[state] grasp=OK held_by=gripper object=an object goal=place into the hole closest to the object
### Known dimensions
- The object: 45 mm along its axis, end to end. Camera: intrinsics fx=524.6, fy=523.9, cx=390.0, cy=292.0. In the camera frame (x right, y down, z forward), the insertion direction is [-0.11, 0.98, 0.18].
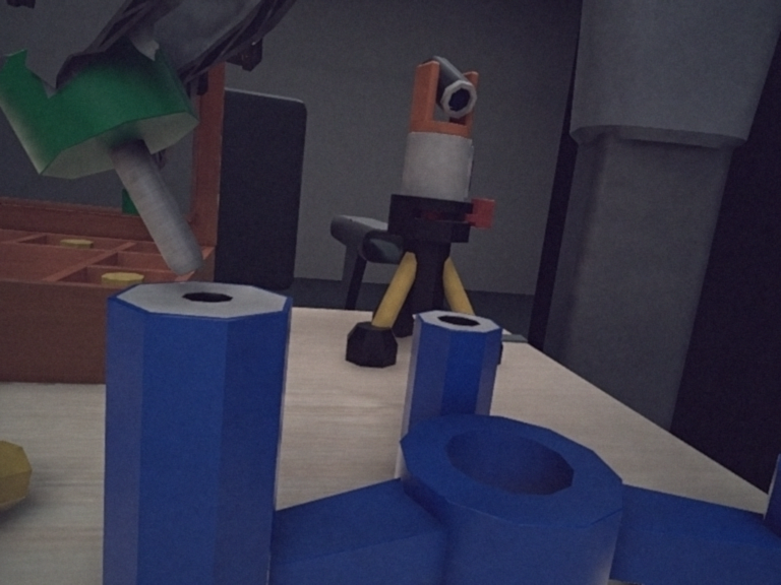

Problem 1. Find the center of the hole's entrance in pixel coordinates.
(208, 297)

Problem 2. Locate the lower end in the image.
(192, 271)

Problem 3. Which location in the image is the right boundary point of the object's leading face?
(206, 265)

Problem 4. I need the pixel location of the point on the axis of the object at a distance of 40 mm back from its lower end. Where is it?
(95, 89)

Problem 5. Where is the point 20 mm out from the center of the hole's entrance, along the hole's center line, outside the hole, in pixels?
(212, 205)

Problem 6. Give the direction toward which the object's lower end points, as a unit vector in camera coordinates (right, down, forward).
[0.41, 0.89, 0.19]

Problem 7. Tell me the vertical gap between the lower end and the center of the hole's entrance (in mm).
5.8 mm

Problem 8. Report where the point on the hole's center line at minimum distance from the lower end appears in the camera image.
(209, 271)

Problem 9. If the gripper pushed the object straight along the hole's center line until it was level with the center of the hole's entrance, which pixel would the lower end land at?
(191, 298)

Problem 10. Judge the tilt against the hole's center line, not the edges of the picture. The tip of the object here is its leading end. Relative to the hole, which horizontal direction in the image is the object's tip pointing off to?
Right

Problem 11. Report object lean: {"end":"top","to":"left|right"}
{"end":"top","to":"left"}
